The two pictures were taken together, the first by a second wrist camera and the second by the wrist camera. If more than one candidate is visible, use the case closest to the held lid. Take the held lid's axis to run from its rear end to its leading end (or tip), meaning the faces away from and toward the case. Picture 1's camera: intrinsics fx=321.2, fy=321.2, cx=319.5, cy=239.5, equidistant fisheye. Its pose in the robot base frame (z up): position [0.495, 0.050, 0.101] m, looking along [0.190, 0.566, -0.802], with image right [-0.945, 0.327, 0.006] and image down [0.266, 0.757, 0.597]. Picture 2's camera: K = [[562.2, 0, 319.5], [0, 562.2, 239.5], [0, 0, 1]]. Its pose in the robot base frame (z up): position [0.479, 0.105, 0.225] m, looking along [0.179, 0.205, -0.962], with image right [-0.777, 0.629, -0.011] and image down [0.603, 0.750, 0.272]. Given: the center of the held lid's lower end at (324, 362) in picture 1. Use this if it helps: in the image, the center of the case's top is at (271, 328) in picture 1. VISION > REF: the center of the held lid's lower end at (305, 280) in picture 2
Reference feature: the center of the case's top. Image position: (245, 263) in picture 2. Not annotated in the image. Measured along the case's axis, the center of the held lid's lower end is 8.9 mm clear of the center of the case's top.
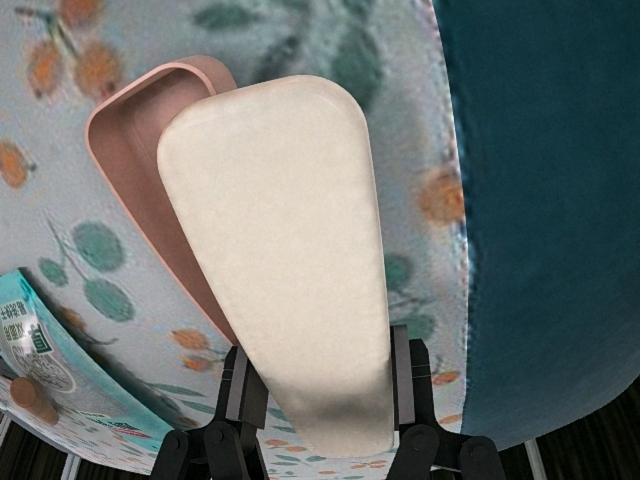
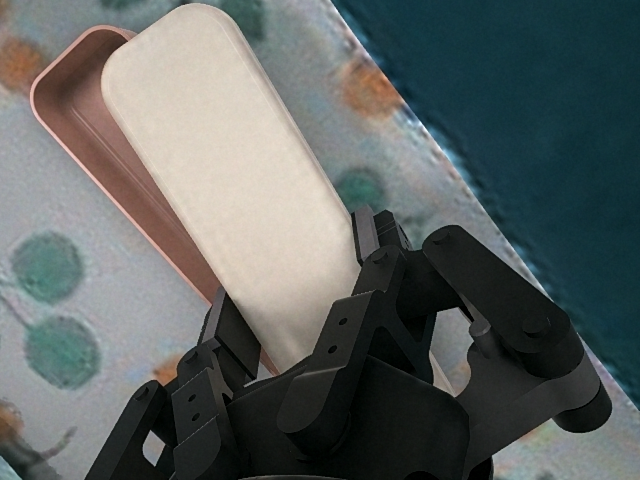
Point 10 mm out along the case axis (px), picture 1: (268, 349)
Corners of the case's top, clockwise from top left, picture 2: (14, 96), (107, 8), (445, 407), (356, 467)
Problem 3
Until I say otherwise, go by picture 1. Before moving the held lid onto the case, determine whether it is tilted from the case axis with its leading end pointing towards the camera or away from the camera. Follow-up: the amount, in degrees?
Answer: Away, 3°
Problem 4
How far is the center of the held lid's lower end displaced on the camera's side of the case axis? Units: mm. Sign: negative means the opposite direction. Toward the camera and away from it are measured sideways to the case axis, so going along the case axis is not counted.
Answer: -9
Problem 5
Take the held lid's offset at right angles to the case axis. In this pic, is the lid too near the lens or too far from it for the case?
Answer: Too far
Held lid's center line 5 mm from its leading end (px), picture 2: (304, 284)
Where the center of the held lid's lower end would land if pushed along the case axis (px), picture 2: (306, 272)
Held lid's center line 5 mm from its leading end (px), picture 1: (323, 373)
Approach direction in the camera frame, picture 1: [-0.01, -0.60, 0.80]
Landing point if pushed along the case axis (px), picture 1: (323, 344)
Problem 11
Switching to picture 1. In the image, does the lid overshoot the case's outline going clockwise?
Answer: Yes.
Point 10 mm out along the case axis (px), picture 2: (241, 272)
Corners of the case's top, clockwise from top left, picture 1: (71, 125), (195, 43), (377, 410), (305, 421)
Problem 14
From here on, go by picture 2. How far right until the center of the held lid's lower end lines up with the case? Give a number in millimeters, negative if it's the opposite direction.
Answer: -23
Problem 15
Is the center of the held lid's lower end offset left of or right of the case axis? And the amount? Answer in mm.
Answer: Right, 23 mm
